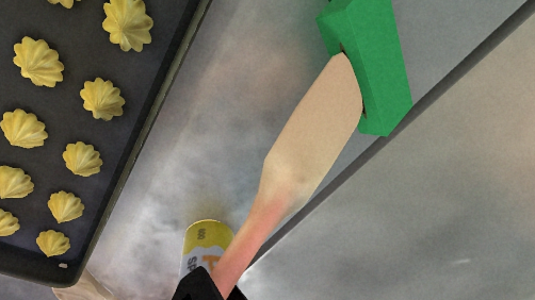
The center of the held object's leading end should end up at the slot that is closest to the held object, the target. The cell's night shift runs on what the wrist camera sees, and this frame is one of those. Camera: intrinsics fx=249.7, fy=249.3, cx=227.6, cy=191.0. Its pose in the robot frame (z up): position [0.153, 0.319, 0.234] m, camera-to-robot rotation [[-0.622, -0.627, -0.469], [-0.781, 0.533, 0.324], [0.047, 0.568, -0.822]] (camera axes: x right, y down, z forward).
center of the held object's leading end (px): (355, 79)
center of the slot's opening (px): (354, 84)
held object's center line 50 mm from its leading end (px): (316, 138)
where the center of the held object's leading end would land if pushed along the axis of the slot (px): (361, 73)
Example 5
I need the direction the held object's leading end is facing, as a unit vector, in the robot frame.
[0.03, -0.79, -0.61]
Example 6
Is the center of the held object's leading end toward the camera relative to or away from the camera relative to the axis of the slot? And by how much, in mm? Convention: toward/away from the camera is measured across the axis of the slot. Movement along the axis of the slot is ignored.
toward, 11 mm
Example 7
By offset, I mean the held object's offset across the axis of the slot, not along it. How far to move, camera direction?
11 mm away from the camera.
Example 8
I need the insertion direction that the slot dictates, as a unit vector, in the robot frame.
[0.00, -0.88, -0.47]
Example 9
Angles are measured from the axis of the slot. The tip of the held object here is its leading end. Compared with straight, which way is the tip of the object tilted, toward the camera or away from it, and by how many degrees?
Away from the camera, 7°
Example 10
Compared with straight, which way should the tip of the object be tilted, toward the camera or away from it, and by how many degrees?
Toward the camera, 7°
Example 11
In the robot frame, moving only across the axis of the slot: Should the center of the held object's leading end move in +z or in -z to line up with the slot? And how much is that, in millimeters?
-z, 7 mm
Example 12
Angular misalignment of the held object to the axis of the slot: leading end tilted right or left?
left
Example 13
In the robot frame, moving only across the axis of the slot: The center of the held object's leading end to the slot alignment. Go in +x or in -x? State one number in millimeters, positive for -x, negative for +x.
7
